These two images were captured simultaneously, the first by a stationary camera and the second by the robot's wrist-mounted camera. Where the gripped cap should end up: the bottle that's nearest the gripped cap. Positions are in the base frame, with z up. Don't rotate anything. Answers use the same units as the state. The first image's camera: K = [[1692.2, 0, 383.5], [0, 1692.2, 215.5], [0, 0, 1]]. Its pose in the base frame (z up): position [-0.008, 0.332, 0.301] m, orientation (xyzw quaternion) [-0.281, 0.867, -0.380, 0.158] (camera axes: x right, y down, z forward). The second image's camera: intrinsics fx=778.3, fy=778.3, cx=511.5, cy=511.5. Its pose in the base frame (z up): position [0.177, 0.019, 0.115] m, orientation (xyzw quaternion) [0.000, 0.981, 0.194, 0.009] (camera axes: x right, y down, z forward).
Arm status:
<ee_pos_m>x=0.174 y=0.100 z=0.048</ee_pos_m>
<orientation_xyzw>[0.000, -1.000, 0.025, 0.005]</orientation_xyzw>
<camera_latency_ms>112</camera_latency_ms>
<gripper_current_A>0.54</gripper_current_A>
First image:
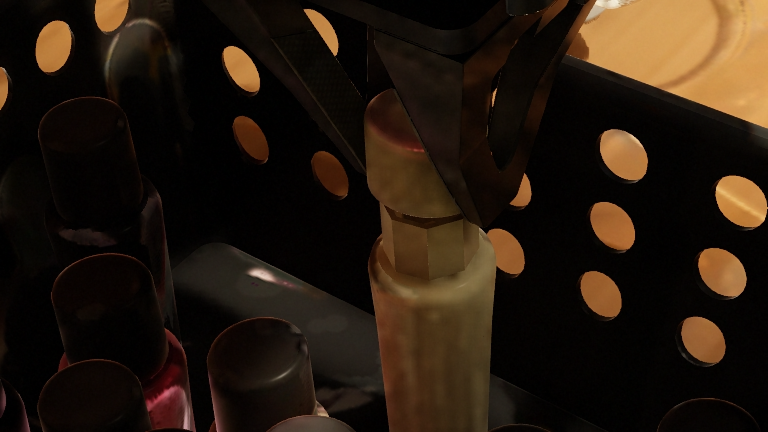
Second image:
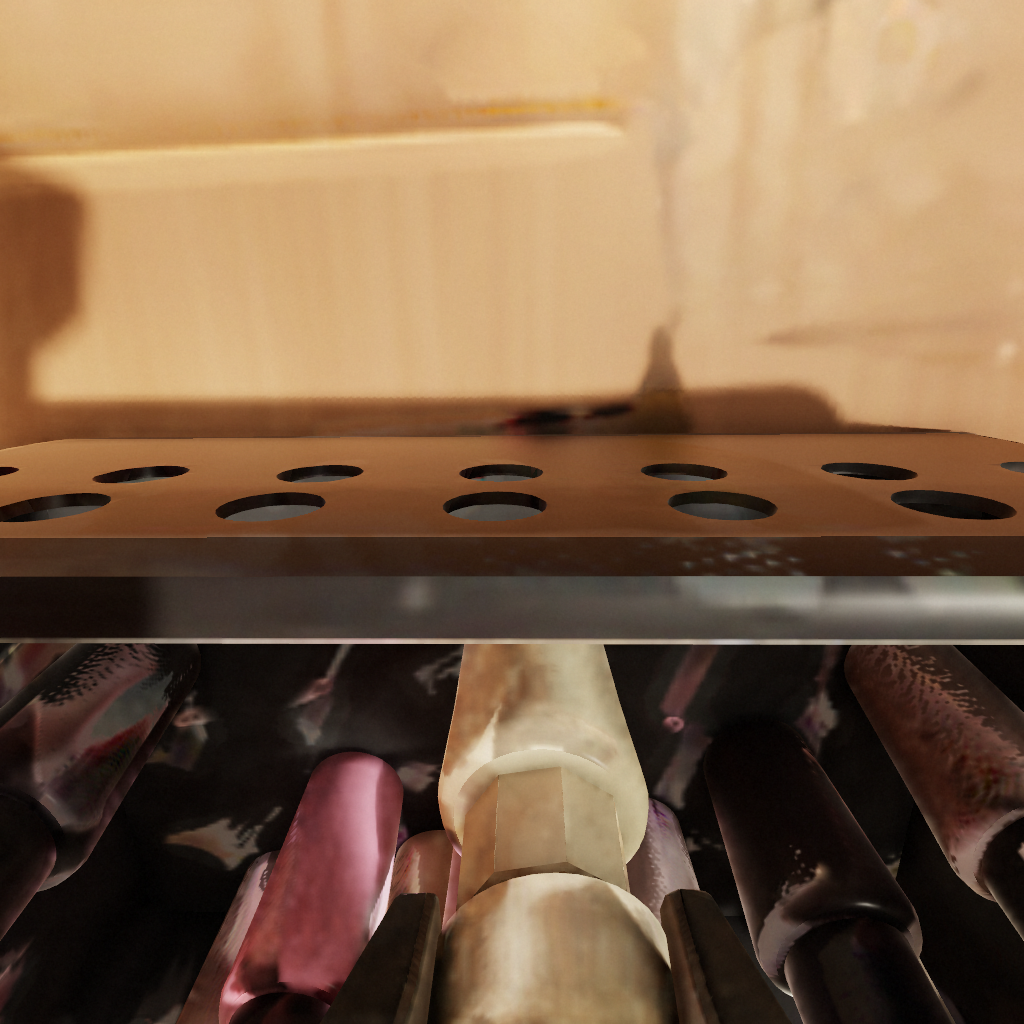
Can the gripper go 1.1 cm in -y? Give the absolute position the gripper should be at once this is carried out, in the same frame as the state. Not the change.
x=0.174 y=0.089 z=0.048
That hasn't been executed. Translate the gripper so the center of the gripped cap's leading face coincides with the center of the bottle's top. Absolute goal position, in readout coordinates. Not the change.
x=0.174 y=0.100 z=0.044
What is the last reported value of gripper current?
0.54 A
